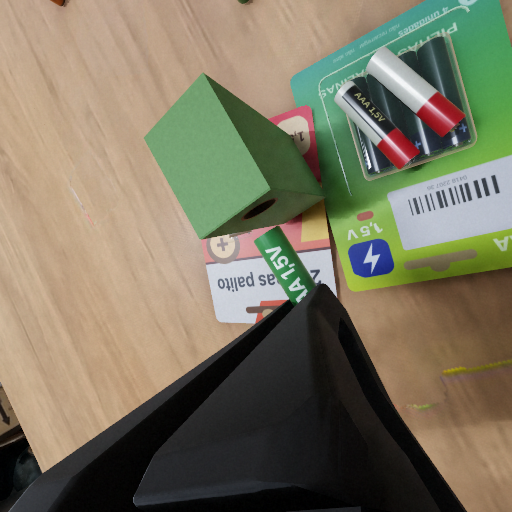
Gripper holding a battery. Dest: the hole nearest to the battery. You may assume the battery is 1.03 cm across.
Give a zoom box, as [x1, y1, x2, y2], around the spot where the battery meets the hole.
[180, 150, 320, 290]
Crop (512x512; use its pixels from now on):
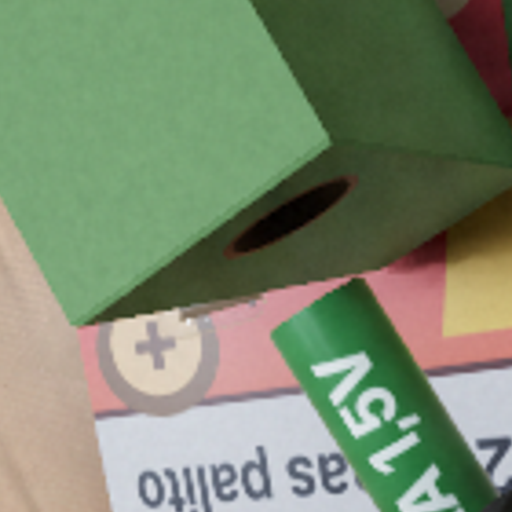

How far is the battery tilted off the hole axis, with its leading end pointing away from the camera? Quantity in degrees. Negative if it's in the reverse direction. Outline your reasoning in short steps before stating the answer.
If it were straight, the battery would be seen about 83° from end-on
It's seen about 88° from end-on
Its rear end leans 88 - 83 = 5° away from the camera, so its leading end points toward the camera
Final answer: -5

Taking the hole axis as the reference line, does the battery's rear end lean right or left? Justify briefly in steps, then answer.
Leading end at (313, 303)
20 mm back along its center line: (429, 487)
If it were straight, that would be at (422, 493)
The difference has a component of 8.6 px right
At about 10.99 px/mm, that's 8.6 / 10.99 = 0.8 mm
Its rear end leans asin(0.8 / 20) = 2° that way, so its leading end points left
Final answer: Right
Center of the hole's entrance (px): (291, 217)
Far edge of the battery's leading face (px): (315, 304)
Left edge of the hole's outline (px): (232, 252)
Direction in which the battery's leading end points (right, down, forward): [-0.53, -0.85, -0.01]
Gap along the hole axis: 7.8 mm
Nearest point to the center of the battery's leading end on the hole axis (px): (333, 290)
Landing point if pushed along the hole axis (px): (271, 230)
